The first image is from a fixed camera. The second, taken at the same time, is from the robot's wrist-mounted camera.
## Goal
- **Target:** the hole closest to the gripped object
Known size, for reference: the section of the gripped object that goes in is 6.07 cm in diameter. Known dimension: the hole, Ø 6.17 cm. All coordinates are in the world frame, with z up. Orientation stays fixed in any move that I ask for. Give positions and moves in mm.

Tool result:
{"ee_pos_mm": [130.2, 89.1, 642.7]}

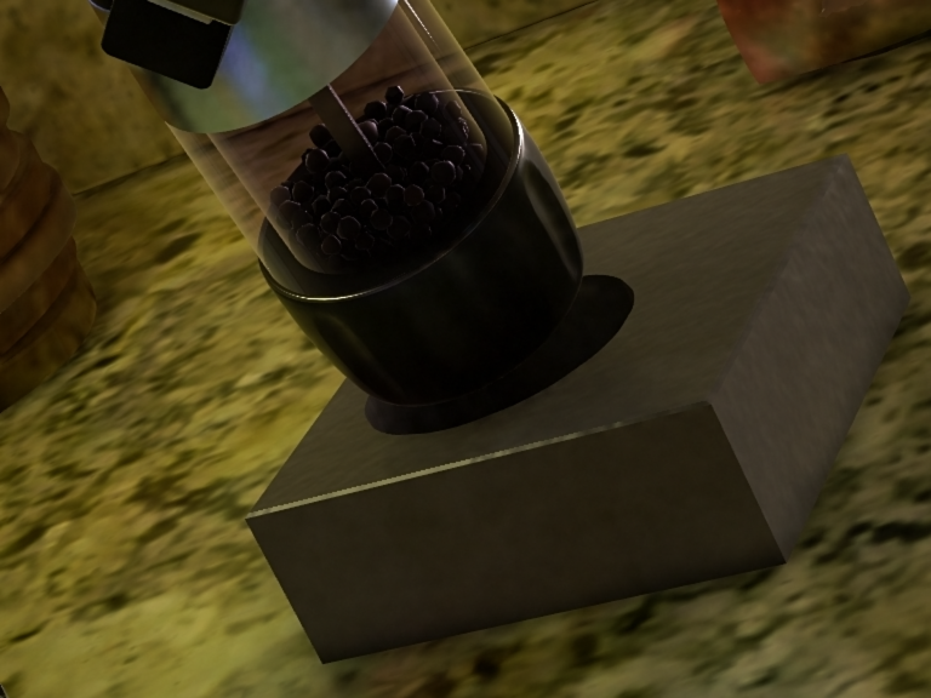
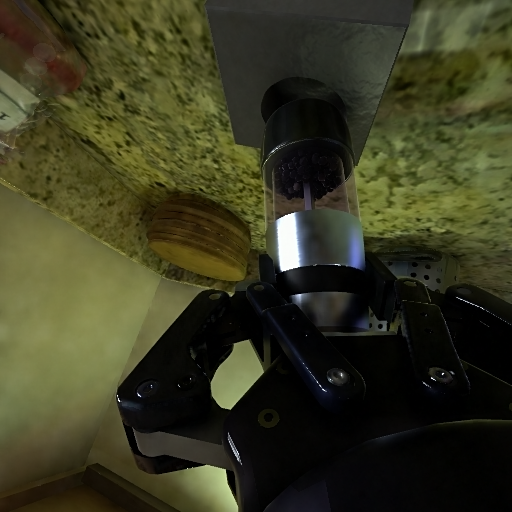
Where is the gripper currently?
[130.2, 89.1, 642.7]

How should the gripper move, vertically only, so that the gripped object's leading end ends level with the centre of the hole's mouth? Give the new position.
[130.2, 89.1, 630.7]
